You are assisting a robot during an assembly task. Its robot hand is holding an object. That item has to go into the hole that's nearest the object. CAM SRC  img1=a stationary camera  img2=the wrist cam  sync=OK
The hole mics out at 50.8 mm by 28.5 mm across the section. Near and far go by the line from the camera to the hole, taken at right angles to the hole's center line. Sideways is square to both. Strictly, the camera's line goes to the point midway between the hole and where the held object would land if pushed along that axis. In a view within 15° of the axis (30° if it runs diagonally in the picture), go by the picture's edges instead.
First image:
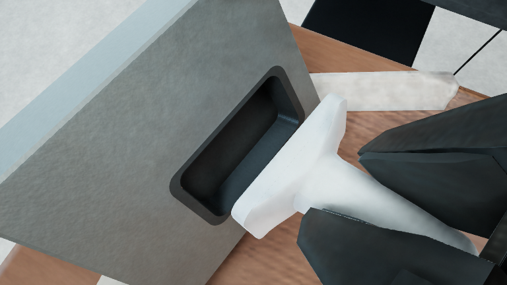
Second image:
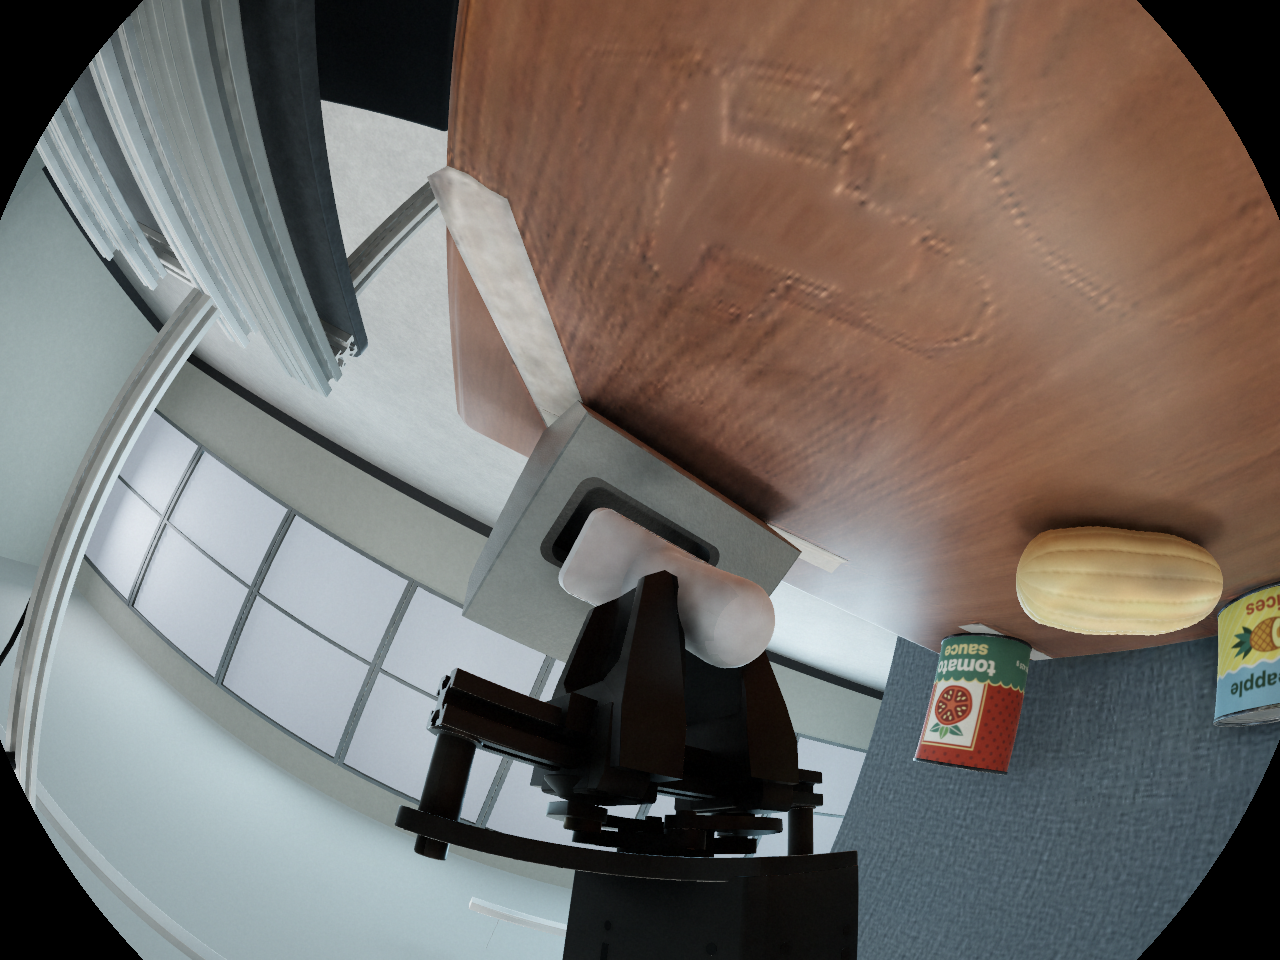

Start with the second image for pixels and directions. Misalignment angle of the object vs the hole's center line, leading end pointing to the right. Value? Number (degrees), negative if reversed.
-16

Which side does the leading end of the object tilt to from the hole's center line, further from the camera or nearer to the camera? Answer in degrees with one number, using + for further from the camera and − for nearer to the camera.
8

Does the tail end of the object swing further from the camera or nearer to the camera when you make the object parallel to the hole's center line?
Further

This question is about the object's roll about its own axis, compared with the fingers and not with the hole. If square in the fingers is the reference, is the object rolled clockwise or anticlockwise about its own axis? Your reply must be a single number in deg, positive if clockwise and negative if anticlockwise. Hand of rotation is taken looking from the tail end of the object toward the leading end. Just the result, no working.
0

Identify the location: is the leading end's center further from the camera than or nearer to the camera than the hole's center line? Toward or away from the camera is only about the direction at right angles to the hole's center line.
Nearer

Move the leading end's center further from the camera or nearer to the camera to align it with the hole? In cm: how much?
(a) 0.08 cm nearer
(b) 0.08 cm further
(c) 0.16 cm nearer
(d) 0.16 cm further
d
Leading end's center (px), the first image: (288, 163)
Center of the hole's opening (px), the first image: (247, 147)
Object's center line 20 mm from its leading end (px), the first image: (343, 200)
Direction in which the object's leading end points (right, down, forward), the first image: [-0.73, -0.50, 0.47]
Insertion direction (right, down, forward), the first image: [-0.64, -0.32, 0.69]
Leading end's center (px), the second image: (642, 578)
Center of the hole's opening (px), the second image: (634, 554)
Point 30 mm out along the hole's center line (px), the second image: (657, 598)
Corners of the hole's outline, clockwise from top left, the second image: (593, 481), (715, 553), (669, 615), (546, 554)
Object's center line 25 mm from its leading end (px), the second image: (683, 598)
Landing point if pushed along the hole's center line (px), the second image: (629, 552)
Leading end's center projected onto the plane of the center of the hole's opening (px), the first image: (250, 143)

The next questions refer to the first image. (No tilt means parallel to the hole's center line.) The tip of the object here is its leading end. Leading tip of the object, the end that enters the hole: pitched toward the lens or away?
Toward the lens
